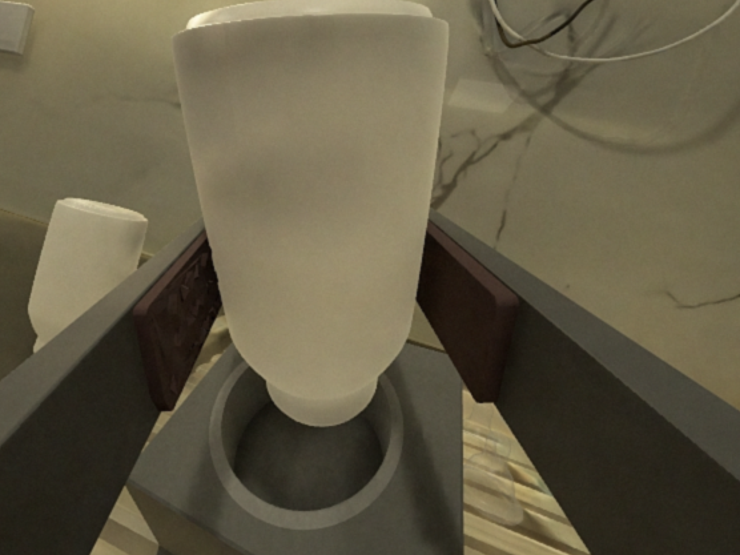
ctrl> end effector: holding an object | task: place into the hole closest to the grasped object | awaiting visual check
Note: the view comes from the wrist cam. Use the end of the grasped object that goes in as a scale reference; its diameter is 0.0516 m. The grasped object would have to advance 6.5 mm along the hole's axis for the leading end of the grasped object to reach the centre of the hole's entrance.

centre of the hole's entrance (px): (306, 407)
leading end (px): (321, 374)
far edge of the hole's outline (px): (305, 343)
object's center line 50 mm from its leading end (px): (316, 246)
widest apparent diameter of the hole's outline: 172 px
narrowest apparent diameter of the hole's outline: 165 px
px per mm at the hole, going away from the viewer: 2.9
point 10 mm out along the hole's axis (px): (305, 387)
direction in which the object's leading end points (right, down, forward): [0.04, 0.89, 0.45]
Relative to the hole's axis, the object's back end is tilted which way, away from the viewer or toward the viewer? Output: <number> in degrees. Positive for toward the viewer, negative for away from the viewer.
-1
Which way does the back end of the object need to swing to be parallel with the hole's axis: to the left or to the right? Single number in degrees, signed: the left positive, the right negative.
-1
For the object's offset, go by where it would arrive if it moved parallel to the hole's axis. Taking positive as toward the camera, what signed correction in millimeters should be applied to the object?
+7.2 mm
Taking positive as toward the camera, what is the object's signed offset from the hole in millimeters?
-7.2 mm
